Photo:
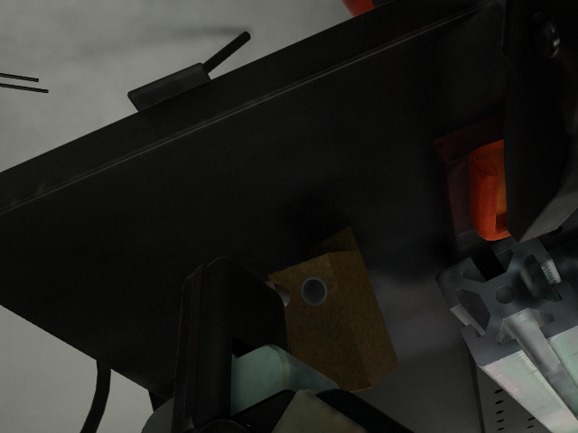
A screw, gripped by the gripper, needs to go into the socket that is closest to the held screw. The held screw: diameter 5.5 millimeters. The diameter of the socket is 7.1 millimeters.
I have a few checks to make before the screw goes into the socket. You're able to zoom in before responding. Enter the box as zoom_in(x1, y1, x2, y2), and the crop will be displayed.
zoom_in(260, 240, 360, 340)
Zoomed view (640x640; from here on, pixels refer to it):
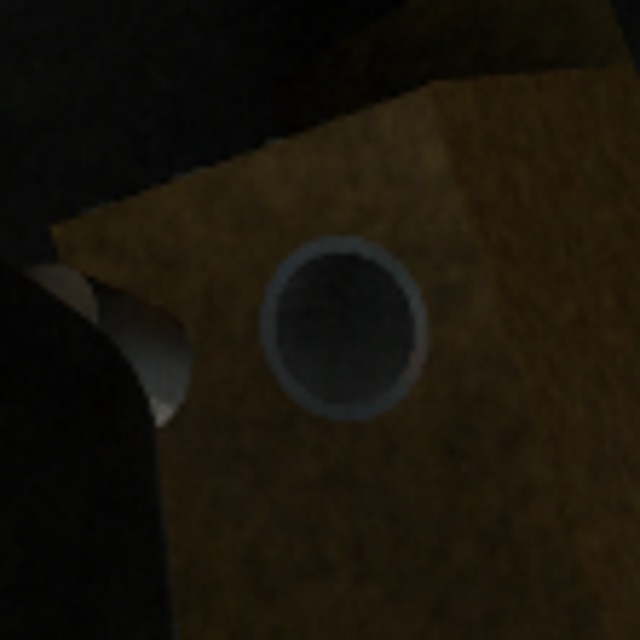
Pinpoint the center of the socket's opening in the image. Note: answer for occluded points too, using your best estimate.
(343, 328)
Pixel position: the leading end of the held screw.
(140, 372)
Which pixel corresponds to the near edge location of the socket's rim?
(412, 311)
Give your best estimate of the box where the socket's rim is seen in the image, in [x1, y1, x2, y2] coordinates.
[274, 251, 414, 405]
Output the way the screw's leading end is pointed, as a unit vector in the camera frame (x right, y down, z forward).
[0.54, 0.34, 0.77]
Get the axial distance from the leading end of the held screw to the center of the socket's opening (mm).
21 mm
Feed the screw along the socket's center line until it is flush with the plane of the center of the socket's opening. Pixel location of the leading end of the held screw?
(348, 322)
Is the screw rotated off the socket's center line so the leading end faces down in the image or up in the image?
Down
